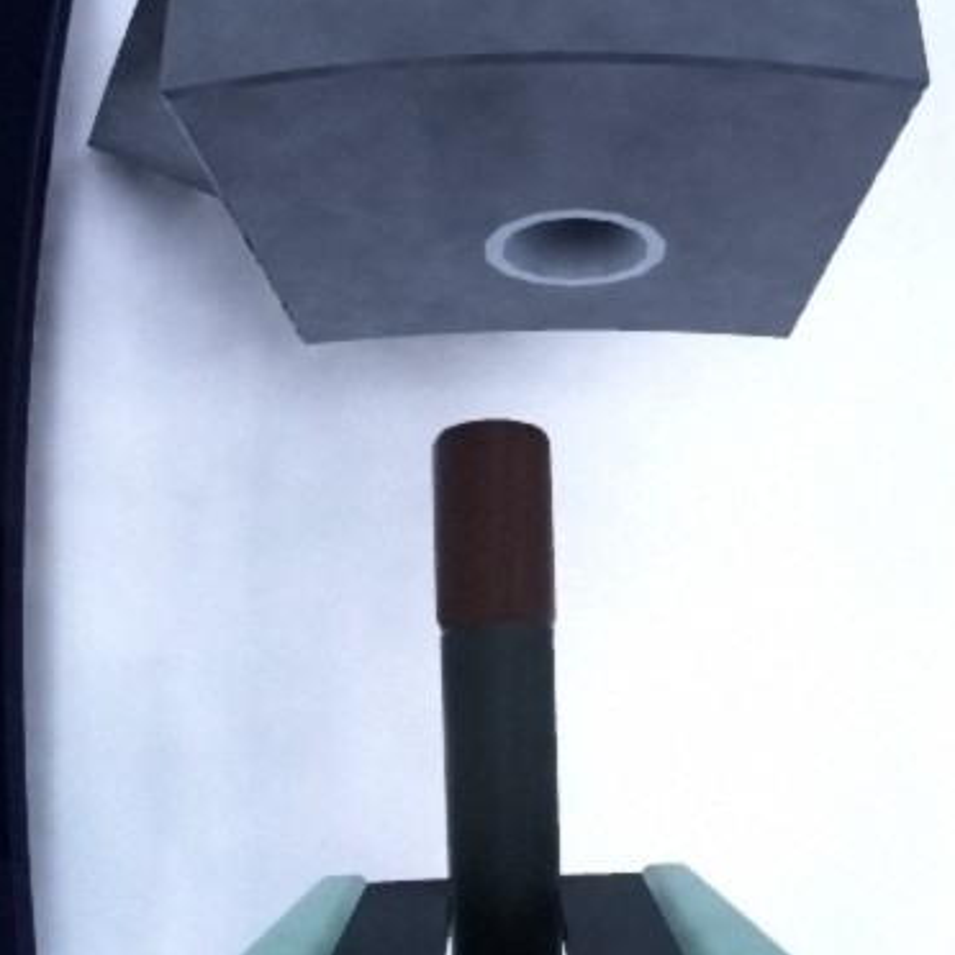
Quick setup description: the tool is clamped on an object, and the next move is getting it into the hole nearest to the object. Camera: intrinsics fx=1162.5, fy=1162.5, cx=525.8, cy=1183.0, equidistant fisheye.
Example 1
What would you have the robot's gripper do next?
Shift the object 8 mm right and 6 mm toward the camera. Then push it straight in.
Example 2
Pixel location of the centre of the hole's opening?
x=575, y=250
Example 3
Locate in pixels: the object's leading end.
x=491, y=433
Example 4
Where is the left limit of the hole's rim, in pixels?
x=500, y=251
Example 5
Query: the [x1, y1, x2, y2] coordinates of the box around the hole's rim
[502, 217, 647, 279]
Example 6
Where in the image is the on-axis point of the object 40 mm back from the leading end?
x=503, y=842
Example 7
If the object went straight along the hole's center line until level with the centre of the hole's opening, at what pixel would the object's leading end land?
x=488, y=277
